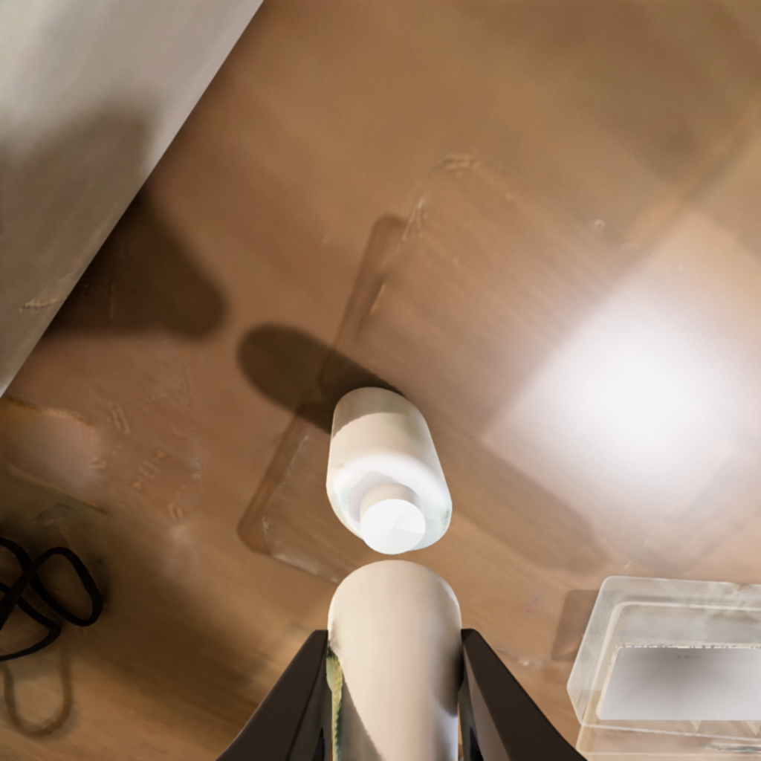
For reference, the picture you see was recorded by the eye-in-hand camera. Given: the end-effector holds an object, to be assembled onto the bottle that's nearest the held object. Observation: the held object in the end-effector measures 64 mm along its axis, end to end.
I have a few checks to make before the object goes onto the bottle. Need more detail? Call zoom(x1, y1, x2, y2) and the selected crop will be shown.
zoom(190, 311, 640, 761)
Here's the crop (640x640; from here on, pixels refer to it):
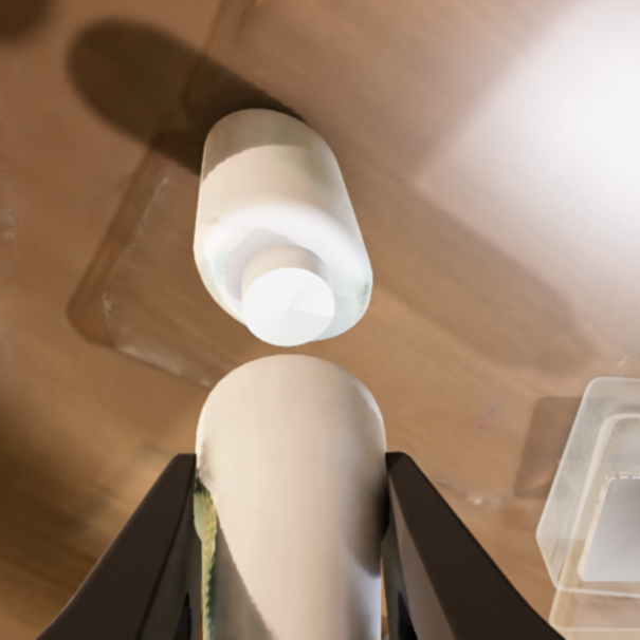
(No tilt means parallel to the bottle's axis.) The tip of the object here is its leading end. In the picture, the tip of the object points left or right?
right
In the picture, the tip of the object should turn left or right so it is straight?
left
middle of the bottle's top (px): (288, 307)
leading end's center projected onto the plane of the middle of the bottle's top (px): (279, 294)
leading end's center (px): (291, 427)
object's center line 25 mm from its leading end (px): (289, 600)
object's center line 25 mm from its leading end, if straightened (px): (306, 598)
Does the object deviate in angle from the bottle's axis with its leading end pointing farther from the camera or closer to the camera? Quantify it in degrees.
0 deg
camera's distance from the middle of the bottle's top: 14.3 cm
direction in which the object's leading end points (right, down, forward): [0.03, -0.33, 0.94]
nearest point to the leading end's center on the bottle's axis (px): (303, 444)
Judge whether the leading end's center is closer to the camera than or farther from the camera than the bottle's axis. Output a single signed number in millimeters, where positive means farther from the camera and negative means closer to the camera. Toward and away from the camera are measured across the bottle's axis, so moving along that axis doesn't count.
-3
